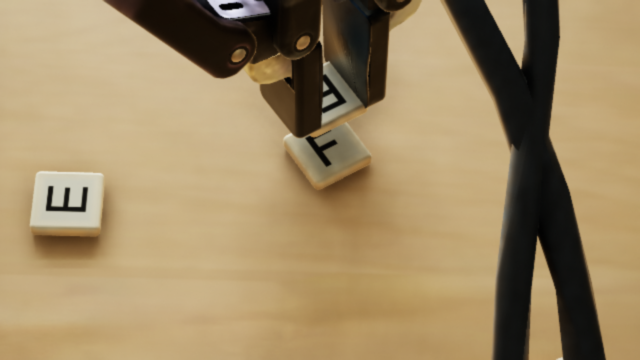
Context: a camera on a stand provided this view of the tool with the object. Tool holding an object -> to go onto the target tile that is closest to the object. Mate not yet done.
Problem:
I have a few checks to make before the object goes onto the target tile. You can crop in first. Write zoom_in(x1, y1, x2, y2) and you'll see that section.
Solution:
zoom_in(200, 0, 440, 240)
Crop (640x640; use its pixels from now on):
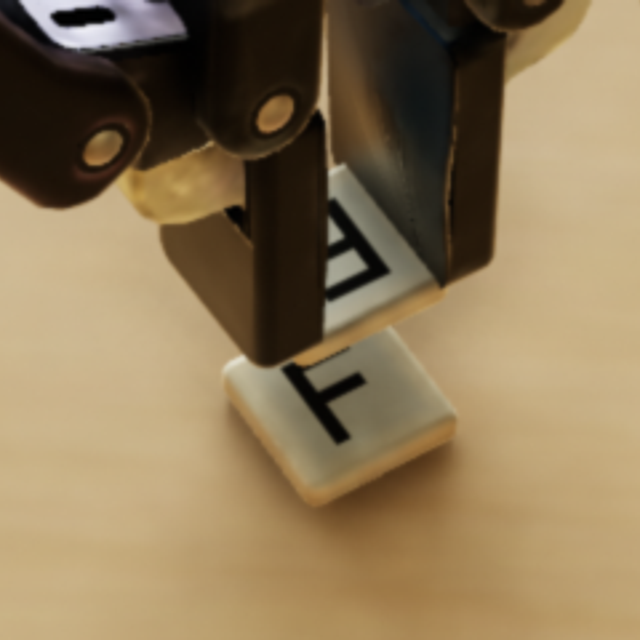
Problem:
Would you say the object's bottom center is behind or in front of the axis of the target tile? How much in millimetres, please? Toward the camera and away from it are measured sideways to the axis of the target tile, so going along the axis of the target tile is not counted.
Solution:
behind, 10 mm
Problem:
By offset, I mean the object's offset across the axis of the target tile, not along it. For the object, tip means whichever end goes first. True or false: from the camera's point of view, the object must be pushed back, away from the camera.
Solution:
False
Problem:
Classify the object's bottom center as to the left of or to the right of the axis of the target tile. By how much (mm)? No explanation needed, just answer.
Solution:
left, 2 mm
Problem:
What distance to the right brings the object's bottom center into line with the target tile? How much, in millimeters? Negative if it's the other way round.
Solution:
2
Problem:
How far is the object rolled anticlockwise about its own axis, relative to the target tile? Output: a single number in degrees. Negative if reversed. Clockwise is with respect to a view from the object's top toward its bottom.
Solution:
-1
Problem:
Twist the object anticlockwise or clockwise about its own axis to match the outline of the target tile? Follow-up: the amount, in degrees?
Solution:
anticlockwise, 1 degree
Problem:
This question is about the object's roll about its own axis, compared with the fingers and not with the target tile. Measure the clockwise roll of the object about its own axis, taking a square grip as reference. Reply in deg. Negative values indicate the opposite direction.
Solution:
0
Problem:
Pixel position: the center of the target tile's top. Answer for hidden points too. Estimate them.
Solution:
[340, 389]
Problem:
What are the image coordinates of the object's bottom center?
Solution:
[328, 273]
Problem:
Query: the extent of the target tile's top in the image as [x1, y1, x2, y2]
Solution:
[216, 288, 465, 494]
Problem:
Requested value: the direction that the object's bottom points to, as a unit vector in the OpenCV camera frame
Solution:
[-0.04, 0.54, 0.84]
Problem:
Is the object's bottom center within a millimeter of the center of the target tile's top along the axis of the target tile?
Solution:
no
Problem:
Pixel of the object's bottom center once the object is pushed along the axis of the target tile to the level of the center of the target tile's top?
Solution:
[325, 311]
